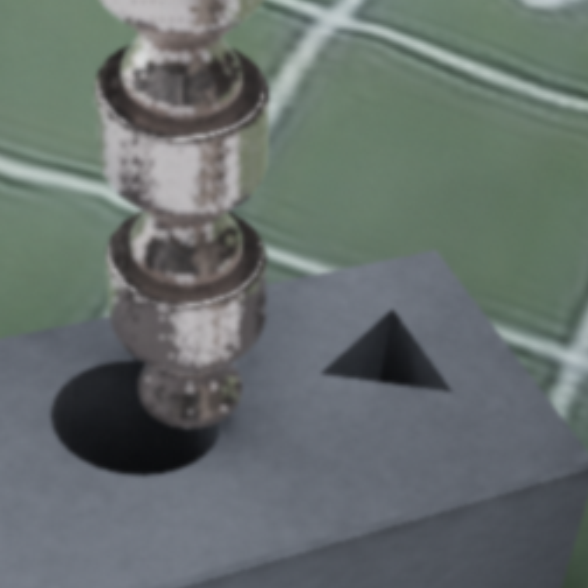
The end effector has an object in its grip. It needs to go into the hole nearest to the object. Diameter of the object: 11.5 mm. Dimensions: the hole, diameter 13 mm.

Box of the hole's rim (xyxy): [51, 361, 222, 474]
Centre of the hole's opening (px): (138, 416)
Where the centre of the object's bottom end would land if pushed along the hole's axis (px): (188, 416)
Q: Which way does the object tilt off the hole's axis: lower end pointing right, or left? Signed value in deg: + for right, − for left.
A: 5
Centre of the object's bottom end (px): (190, 394)
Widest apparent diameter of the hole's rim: 171 px
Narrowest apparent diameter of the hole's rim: 113 px
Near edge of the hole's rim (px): (132, 475)
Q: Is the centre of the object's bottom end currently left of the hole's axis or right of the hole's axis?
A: Right
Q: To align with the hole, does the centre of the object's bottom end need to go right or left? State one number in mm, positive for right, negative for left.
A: -3.9
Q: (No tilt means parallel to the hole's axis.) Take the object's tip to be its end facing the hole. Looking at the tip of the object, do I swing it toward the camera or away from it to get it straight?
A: Toward
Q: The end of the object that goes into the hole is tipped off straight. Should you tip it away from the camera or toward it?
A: toward
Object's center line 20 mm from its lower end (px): (185, 209)
